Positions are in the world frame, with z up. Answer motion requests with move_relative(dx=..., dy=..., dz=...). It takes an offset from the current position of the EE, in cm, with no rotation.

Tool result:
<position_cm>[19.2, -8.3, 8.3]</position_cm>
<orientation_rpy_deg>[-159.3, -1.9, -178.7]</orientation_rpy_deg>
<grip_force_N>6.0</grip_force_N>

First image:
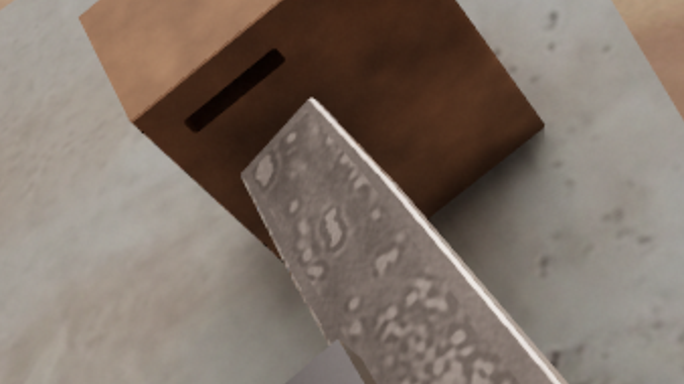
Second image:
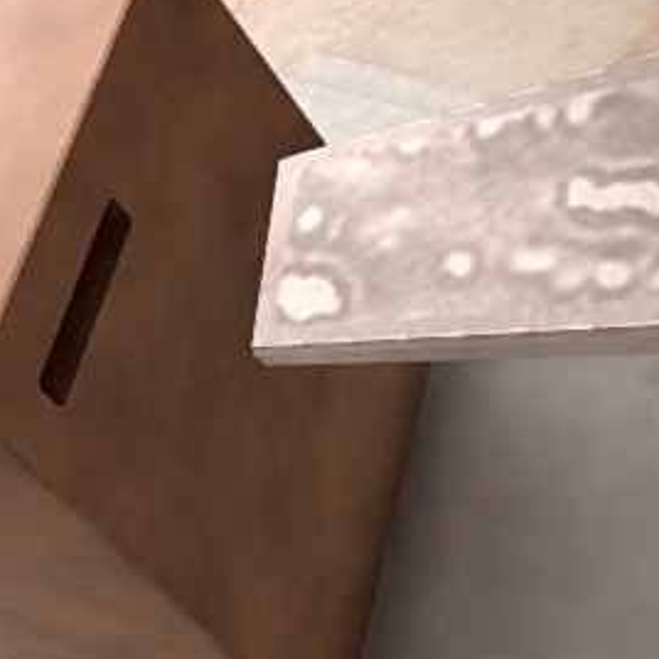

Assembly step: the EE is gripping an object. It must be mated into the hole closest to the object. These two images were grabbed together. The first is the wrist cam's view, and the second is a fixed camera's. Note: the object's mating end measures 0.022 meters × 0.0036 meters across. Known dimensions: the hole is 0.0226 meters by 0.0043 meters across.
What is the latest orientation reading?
[-159.3, -1.9, -178.7]
